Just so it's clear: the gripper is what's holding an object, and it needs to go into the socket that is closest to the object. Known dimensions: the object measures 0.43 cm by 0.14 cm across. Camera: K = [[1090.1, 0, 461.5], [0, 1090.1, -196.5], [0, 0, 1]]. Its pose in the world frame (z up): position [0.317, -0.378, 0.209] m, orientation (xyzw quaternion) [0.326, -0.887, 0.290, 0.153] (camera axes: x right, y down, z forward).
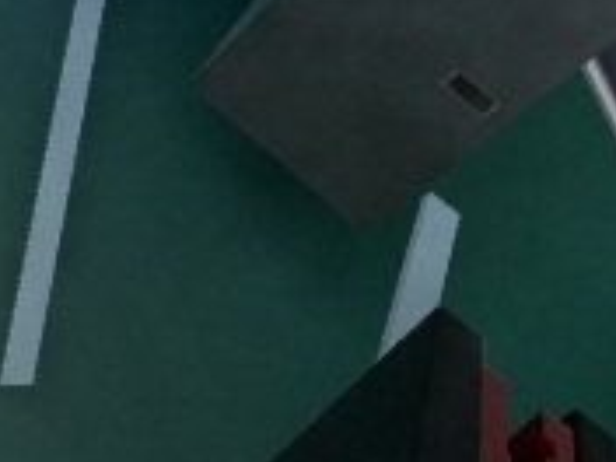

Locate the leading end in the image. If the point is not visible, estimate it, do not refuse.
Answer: (441, 206)
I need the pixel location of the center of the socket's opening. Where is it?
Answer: (470, 93)
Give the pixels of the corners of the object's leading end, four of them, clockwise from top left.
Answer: (422, 197), (430, 191), (459, 214), (451, 220)
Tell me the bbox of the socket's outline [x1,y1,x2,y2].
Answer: [444, 71, 496, 115]
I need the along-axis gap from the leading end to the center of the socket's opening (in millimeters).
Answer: 18.4 mm
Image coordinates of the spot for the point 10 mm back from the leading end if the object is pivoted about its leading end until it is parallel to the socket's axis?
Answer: (413, 277)
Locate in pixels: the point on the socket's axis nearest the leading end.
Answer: (427, 199)
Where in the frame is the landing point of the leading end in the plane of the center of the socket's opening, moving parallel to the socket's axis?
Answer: (482, 99)
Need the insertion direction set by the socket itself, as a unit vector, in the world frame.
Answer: [0.00, -0.92, -0.40]
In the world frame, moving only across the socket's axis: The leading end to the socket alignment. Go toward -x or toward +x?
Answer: +x
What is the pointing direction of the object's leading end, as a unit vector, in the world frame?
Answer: [0.09, -0.90, -0.42]
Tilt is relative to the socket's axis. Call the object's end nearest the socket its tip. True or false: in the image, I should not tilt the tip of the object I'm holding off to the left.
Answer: True
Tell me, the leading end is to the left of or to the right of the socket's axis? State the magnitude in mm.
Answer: right, 1.7 mm
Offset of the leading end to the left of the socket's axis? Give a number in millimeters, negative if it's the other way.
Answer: -1.7
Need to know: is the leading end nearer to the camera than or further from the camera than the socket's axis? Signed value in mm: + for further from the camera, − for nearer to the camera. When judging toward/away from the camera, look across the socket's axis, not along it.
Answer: 0.0
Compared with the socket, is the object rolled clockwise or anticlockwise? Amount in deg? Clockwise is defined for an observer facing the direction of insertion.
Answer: Unclear from this view: somewhere between 18° clockwise and 14° anticlockwise. I'd look again from closer, or from another side.
